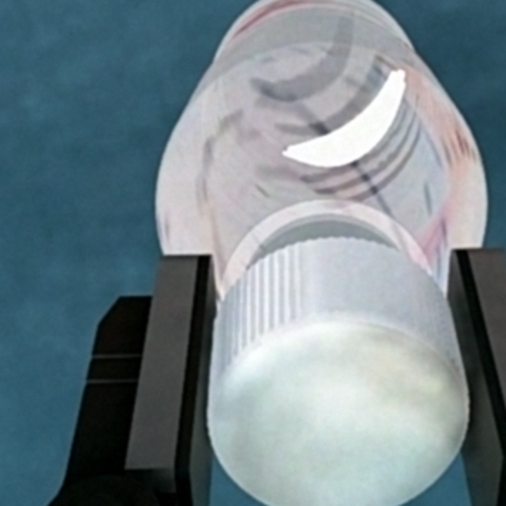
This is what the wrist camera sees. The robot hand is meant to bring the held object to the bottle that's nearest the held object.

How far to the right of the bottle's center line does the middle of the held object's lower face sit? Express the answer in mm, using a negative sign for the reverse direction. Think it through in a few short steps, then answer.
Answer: Leading end at x=333, y=338, bottle at x=328, y=305
Gap along the axis ≈ 12.6 mm
Pushed straight on, it lands at x=331, y=304
Its miss has a component of 3.4 px to the right
Scale that way ≈ 6.79 px/mm
Offset = 3.4 / 6.79 = 0.5 mm
So: 0.5

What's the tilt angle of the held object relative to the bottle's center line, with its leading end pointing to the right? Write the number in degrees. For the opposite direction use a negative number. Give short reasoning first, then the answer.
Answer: Leading end at x=333, y=338
10 mm back along its center line: x=337, y=385
If it were straight, that would be at x=335, y=369
The difference has a component of 0.6 px to the right
At about 7.83 px/mm, that's 0.6 / 7.83 = 0.1 mm
Its back end leans asin(0.1 / 10) = 1° that way, so its leading end points to the left
So: -1

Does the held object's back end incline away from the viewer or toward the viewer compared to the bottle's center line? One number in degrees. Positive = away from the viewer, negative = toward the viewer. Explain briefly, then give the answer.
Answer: Leading end at x=333, y=338
10 mm back along its center line: x=337, y=385
If it were straight, that would be at x=335, y=369
The difference has a component of 17.5 px away from the viewer
At about 7.28 px/mm, that's 17.5 / 7.28 = 2.4 mm
Its back end leans asin(2.4 / 10) = 14° that way, so its leading end points toward the viewer
So: 14

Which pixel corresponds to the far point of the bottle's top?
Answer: x=334, y=405

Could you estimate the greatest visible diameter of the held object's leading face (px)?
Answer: 241

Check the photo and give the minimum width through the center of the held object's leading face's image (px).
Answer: 195

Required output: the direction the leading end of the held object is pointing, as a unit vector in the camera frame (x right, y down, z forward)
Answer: [-0.07, -0.43, 0.90]

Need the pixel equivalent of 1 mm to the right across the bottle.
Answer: 6.8

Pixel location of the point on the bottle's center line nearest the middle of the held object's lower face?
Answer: x=330, y=339
